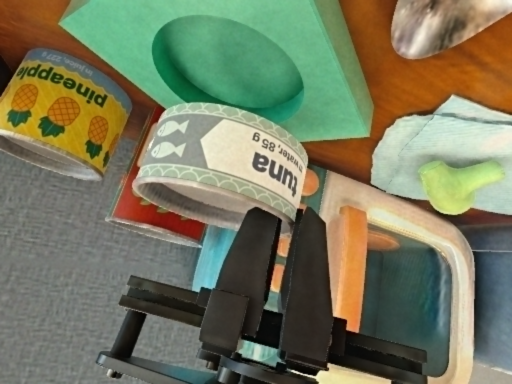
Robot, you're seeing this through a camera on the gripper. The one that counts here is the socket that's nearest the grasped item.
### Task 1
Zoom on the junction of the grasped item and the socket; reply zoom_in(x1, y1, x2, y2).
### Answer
zoom_in(80, 0, 370, 290)
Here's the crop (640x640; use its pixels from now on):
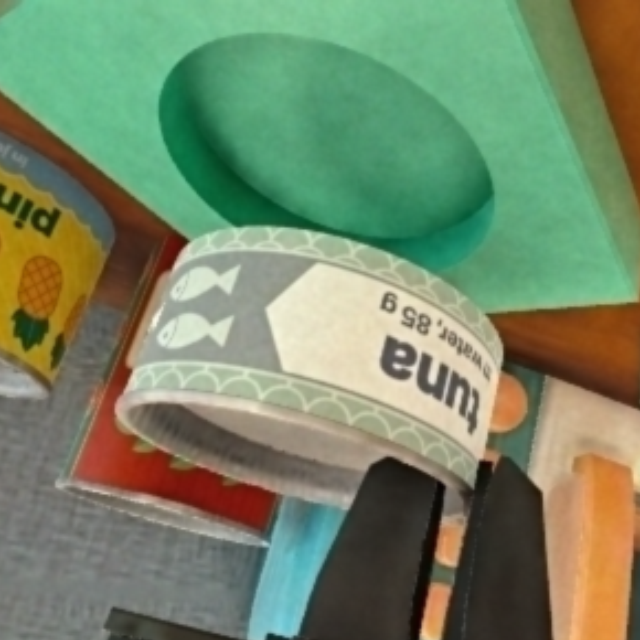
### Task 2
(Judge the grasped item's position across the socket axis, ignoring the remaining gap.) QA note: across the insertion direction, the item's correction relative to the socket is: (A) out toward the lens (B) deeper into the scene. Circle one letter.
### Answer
A
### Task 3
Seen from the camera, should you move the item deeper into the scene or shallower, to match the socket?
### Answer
Shallower
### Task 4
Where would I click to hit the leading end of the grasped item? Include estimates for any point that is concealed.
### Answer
(339, 327)
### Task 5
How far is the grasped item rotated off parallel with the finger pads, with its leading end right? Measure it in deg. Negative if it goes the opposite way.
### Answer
0
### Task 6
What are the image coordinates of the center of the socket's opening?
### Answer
(327, 184)
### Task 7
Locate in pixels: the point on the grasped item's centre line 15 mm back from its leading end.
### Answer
(319, 396)
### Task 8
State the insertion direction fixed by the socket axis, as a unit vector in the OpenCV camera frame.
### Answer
[0.24, -0.93, 0.29]
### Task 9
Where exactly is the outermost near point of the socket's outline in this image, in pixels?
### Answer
(359, 52)
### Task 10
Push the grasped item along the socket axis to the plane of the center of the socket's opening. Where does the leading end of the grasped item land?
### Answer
(371, 219)
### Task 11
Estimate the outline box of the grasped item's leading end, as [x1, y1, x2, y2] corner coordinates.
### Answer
[176, 224, 502, 395]
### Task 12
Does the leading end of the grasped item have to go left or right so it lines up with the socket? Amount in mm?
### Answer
left, 10.6 mm
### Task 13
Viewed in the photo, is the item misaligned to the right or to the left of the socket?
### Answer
Right
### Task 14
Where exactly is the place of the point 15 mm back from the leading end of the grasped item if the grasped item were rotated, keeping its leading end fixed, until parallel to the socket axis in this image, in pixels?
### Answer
(319, 396)
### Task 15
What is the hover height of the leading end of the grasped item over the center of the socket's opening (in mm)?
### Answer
26.1 mm
